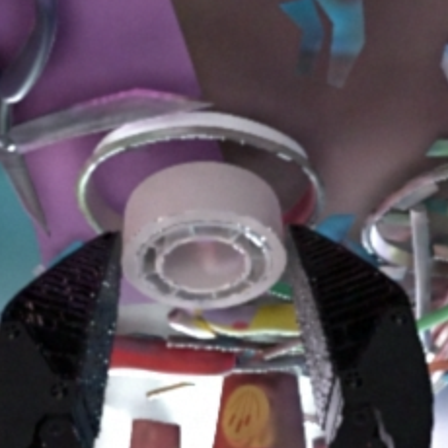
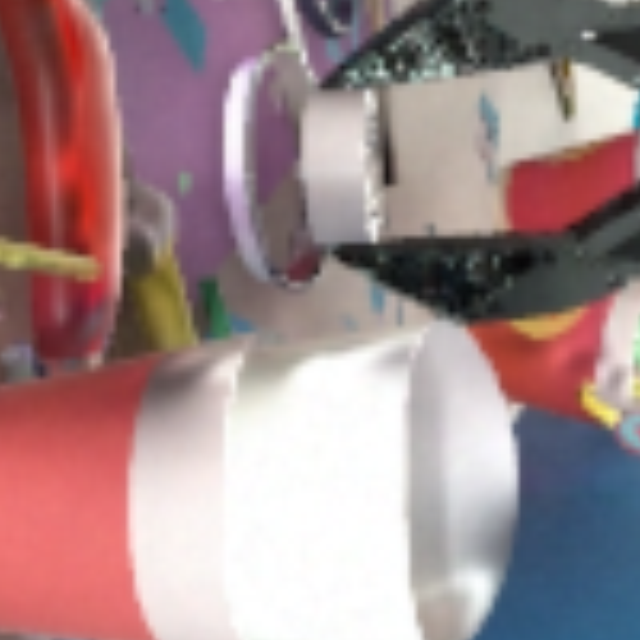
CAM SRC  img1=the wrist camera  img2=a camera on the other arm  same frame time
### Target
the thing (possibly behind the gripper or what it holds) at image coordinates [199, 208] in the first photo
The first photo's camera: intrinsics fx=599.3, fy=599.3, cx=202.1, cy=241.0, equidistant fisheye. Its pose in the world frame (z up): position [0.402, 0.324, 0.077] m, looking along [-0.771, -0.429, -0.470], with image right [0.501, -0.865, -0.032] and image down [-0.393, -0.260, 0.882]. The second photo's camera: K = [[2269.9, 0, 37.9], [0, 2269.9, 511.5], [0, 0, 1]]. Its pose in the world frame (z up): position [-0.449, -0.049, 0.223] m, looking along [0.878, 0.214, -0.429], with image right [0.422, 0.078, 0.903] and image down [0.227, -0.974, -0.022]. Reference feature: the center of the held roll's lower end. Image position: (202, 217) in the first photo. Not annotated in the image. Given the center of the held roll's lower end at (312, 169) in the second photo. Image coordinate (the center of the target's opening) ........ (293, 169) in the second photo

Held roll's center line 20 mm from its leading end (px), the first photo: (204, 265)
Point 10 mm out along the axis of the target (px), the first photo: (198, 234)
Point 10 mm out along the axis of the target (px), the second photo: (321, 166)
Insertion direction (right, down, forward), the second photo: [-0.90, 0.02, 0.43]
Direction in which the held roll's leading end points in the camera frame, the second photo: [-0.97, 0.02, 0.25]
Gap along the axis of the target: 5.6 mm
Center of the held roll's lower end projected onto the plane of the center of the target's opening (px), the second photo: (297, 170)
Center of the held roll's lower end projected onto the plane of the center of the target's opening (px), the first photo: (203, 203)

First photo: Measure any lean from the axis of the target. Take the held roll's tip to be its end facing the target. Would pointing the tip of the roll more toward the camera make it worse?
No

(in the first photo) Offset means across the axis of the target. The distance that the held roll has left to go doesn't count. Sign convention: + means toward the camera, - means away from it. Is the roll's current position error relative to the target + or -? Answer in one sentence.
The error is +.

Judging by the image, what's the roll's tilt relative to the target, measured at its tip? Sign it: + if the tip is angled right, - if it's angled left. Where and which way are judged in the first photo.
-3°
